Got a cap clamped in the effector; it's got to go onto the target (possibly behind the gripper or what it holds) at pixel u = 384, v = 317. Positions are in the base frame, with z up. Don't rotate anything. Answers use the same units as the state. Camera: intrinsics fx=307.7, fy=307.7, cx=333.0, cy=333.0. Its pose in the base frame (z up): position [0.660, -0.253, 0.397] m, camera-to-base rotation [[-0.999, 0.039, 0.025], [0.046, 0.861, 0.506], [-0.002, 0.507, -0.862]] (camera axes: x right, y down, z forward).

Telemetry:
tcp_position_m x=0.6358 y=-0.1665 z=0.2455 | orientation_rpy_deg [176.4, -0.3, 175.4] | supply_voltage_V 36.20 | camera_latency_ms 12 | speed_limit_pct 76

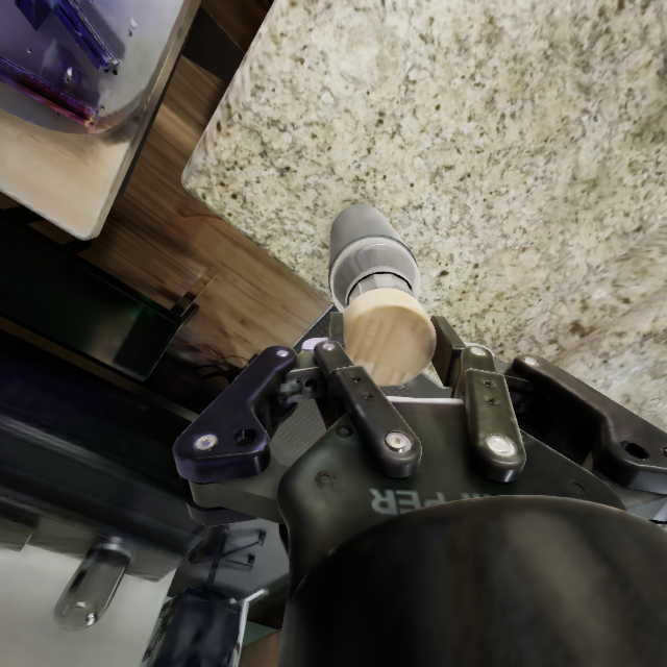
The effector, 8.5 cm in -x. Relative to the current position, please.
x=-0.0850 y=0.0000 z=0.0000
